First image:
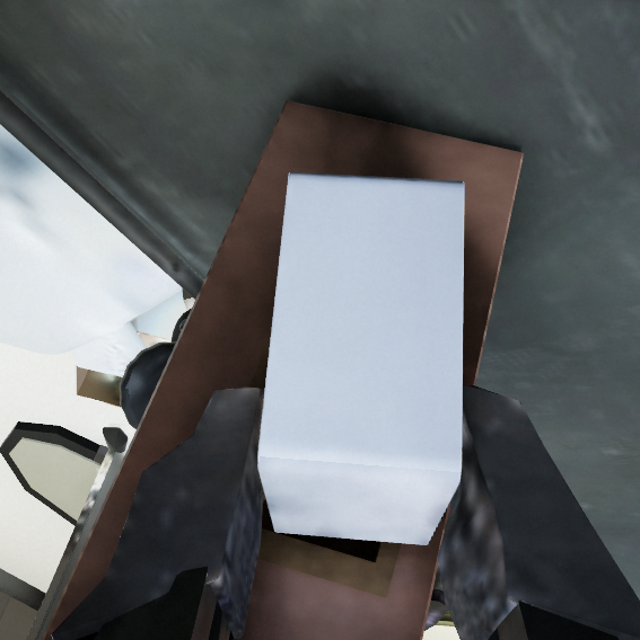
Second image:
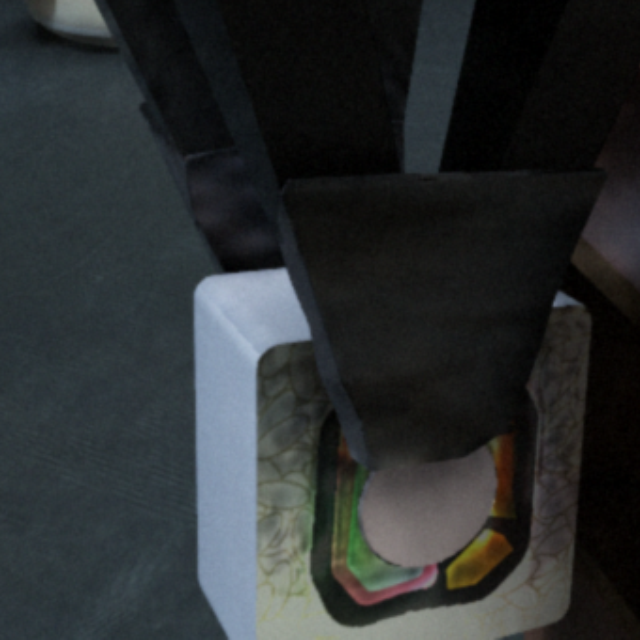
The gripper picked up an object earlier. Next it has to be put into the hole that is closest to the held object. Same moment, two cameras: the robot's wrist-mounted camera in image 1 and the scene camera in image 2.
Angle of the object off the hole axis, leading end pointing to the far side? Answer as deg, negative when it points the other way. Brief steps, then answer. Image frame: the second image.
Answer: If it were straight, the object would be seen about 70° from end-on
It's seen about 62° from end-on
Its rear end leans 70 - 62 = 8° to the near side, so its leading end points to the far side
So: +8
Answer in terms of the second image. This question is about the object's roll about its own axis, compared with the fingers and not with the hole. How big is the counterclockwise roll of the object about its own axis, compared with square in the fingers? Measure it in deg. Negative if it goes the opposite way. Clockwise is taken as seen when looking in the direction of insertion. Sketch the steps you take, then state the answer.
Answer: Across its leading end, its midline runs from [523, 571] to [542, 273]
Square in the fingers, that would run from [527, 575] to [539, 271]
So it's rolled about 3° clockwise
So: -3
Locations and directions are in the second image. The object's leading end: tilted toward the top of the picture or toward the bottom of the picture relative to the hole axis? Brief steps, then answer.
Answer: Leading end at [532, 427]
30 mm back along its center line: [288, 473]
If it were straight, that would be at [288, 509]
The difference has a component of 33.2 px toward the top of the picture
At about 9.34 px/mm, that's 33.2 / 9.34 = 3.6 mm
Its rear end leans asin(3.6 / 30) = 7° that way, so its leading end points toward the bottom of the picture
So: down
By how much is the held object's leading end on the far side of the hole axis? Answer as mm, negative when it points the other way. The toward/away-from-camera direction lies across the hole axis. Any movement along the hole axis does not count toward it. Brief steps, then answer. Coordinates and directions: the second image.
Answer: The second image: leading end at [532, 427], hole at [597, 435]
The first image: leading end at [358, 414], hole at [333, 423]
Let g be the gap along the axis, d the offset away from the second image's camera, and s the offset downward in the second image
s ≈ -3.3 mm
In the second image it looks 7.0 mm out along the axis: 0.92 g + 0.39 d = 7.0
In the first image it looks 3.5 mm across the axis (right is positive): 0.81 d - 0.59 s = 3.5
Solving: g = 6.8 mm, d = 1.9 mm
So: +1.9
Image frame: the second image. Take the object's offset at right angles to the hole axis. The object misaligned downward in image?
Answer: No
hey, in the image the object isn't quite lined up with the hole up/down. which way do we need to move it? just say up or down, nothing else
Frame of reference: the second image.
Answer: down
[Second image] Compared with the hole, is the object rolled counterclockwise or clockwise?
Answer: counterclockwise
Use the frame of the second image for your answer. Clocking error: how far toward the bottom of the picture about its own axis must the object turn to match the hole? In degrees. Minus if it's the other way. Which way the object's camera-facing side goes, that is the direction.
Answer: +11
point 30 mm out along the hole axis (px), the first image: [349, 315]
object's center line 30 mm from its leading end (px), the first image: [365, 333]
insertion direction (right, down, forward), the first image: [-0.02, 0.57, 0.82]
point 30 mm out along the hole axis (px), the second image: [359, 517]
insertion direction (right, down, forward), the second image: [0.89, -0.24, 0.39]
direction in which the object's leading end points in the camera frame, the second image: [0.87, -0.09, 0.49]
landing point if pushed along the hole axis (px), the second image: [582, 411]
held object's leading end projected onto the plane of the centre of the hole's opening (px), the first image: [354, 435]
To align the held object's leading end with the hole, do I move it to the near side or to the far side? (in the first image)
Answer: far side
